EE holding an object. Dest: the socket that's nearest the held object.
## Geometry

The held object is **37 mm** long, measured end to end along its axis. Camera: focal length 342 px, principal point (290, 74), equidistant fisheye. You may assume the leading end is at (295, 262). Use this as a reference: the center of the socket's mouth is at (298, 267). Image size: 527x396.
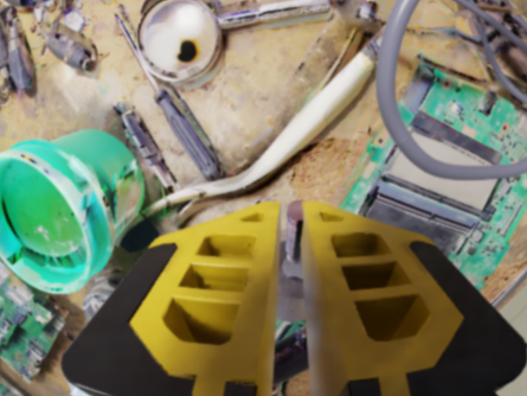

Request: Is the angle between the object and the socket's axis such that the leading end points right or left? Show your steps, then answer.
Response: Leading end at (295, 262)
30 mm back along its center line: (298, 222)
If it were straight, that would be at (305, 216)
The difference has a component of 5.1 px left
At about 3.55 px/mm, that's 5.1 / 3.55 = 1.4 mm
Its tail end leans asin(1.4 / 30) = 3° that way, so its leading end points right
=> Right
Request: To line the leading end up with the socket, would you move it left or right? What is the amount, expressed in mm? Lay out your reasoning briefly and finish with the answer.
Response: Leading end at (295, 262), socket at (298, 267)
Gap along the axis ≈ 4.0 mm
Pushed straight in, it lands at (294, 266)
Its miss has a component of 4.5 px left
Scale that way ≈ 2.79 px/mm
Offset = 4.5 / 2.79 = 1.6 mm
=> Right, 1.6 mm
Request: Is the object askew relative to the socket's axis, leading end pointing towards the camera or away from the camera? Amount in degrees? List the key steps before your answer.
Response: Leading end at (295, 262)
30 mm back along its center line: (298, 222)
If it were straight, that would be at (305, 216)
The difference has a component of 6.8 px towards the camera
At about 2.87 px/mm, that's 6.8 / 2.87 = 2.4 mm
Its tail end leans asin(2.4 / 30) = 5° that way, so its leading end points away from the camera
=> Away, 5 degrees
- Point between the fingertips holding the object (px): (290, 215)
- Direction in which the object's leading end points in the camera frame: [-0.02, 0.81, 0.59]
